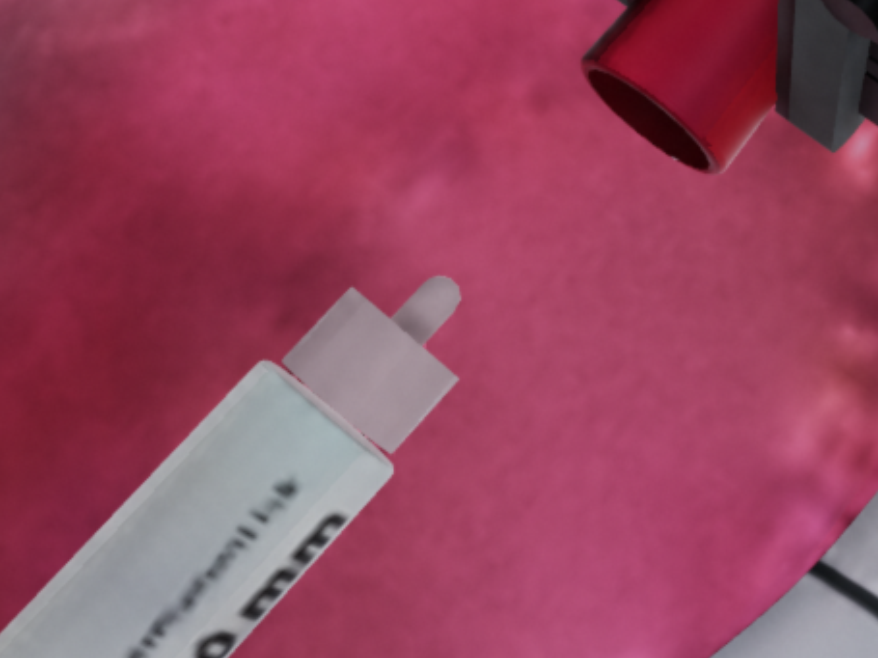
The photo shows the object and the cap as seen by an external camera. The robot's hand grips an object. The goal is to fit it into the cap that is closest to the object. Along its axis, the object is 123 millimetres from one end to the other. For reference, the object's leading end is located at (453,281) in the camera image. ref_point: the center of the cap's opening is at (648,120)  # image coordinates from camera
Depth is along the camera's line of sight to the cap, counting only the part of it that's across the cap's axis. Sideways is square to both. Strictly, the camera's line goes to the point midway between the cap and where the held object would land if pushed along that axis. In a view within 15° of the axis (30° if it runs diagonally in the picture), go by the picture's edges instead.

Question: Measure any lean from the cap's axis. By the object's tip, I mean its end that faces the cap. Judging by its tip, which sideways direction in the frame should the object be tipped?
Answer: Left
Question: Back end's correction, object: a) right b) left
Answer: a
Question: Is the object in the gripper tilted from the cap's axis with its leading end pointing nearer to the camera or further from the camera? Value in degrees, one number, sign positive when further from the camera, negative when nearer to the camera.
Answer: -2
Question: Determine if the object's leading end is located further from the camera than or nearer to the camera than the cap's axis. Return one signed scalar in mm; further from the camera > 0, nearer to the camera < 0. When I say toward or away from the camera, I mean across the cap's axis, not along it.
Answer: 5.5
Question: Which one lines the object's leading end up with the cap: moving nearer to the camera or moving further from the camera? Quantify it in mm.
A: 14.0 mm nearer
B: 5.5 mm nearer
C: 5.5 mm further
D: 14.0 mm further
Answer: B
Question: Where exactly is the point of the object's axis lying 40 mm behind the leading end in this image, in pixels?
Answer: (116,645)
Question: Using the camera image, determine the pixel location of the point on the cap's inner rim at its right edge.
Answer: (708,168)
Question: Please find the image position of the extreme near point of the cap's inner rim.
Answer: (660,107)
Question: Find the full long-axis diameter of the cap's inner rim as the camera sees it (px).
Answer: 154 px
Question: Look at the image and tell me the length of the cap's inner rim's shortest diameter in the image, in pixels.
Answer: 33 px
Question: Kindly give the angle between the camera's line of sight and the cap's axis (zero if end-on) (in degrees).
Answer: 78°
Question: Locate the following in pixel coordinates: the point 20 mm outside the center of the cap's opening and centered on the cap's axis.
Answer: (504,294)
